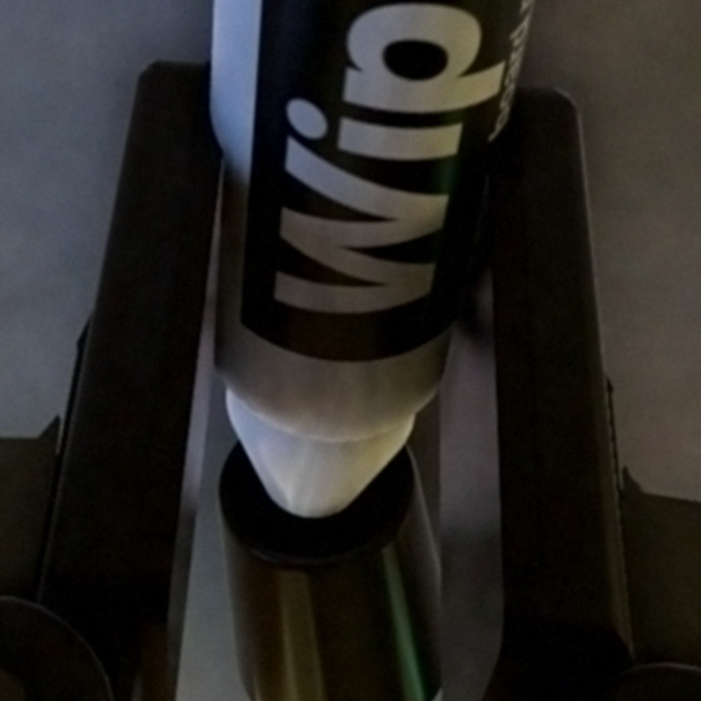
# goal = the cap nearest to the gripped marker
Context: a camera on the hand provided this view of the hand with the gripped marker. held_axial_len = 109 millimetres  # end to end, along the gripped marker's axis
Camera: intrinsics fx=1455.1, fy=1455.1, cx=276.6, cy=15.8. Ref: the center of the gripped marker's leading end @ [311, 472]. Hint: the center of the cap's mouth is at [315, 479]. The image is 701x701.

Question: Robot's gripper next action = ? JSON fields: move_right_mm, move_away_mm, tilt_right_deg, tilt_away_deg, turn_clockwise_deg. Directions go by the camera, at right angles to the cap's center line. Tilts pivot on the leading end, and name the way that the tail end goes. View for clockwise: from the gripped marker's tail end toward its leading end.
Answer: {"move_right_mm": 0.3, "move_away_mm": 0.7, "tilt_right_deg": -10, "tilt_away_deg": 7, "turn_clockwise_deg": 0}
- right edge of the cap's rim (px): [404, 463]
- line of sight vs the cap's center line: 39 degrees
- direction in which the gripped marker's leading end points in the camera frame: [-0.06, 0.77, 0.63]
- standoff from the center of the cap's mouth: 1.8 mm
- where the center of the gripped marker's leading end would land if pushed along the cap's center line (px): [313, 486]
